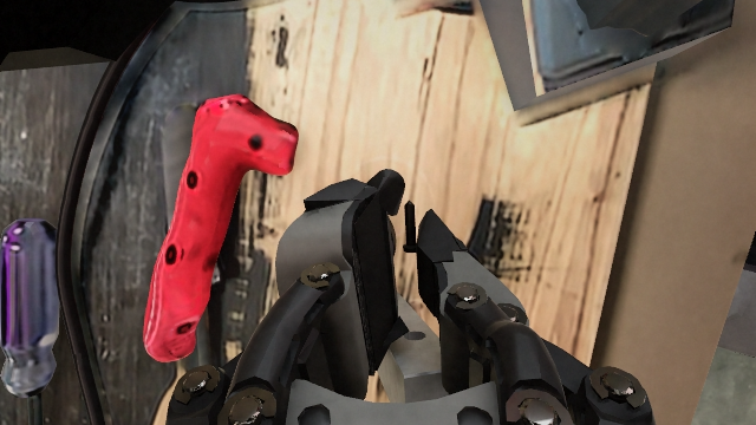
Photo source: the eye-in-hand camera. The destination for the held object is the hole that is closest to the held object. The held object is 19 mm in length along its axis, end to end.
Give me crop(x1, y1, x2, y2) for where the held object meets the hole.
crop(300, 190, 490, 380)
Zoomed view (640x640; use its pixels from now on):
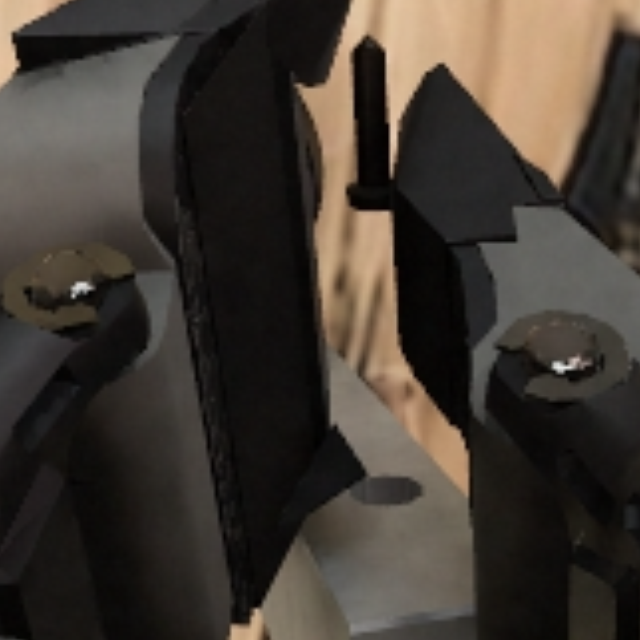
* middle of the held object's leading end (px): x=376, y=204
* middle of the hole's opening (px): x=386, y=490
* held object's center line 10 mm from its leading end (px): x=371, y=115
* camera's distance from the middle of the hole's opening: 15.1 cm
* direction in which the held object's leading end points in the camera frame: [0.07, 0.97, 0.24]
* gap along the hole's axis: 32.0 mm
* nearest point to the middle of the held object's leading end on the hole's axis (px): x=370, y=204
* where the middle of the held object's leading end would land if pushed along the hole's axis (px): x=392, y=490
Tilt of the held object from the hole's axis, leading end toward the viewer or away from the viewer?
away
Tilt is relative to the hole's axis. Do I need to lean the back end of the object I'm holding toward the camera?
No.
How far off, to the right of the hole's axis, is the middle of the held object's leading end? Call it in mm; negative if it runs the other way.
0.6
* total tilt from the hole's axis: 9°
